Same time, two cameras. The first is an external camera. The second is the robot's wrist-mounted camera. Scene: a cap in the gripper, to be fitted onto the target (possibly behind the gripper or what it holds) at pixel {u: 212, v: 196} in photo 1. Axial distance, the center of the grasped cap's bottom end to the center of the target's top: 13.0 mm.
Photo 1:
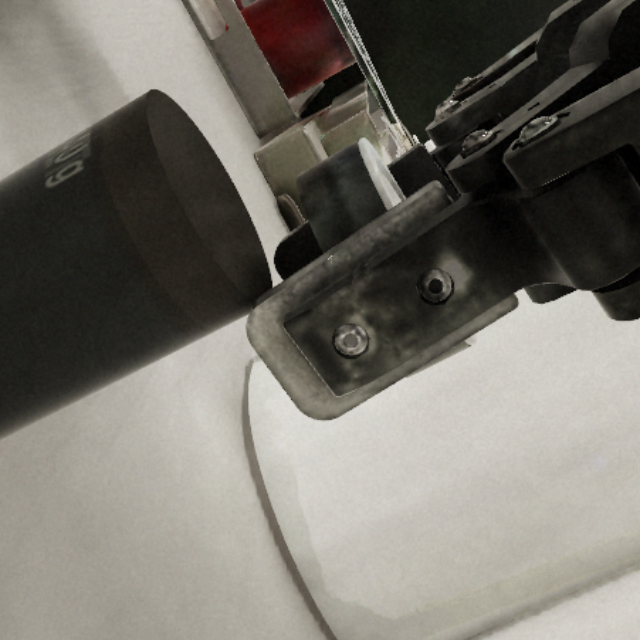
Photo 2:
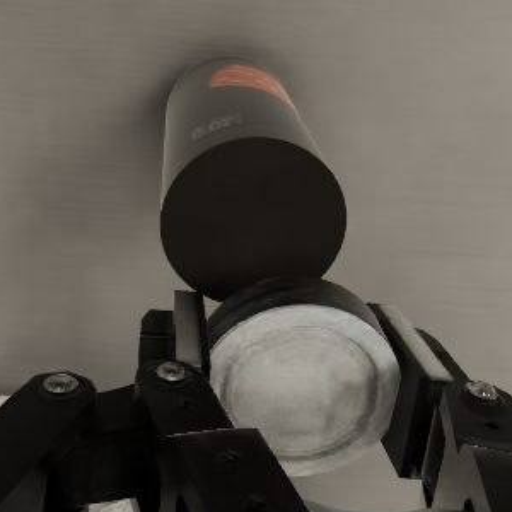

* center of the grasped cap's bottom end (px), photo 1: [354, 274]
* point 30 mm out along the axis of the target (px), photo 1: [375, 106]
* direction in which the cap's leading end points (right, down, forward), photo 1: [-0.84, 0.47, 0.27]
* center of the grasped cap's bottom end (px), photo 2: [289, 360]
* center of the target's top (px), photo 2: [252, 226]
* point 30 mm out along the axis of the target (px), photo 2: [268, 296]
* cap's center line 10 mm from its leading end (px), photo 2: [296, 388]
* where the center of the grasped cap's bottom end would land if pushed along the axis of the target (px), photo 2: [281, 327]
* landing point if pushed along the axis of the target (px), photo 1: [290, 307]
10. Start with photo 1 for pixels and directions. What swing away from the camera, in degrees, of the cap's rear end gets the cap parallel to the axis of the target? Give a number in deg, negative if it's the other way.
0.0
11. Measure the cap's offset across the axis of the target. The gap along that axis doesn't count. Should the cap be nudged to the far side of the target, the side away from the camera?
No
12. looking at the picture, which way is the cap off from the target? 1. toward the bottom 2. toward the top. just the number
1
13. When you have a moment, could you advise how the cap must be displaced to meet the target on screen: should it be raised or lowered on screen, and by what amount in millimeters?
Raised, 23.0 mm
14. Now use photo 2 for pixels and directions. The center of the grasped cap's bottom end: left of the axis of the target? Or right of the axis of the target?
right
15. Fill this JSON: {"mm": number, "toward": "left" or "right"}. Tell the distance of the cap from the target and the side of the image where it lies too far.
{"mm": 1.1, "toward": "right"}
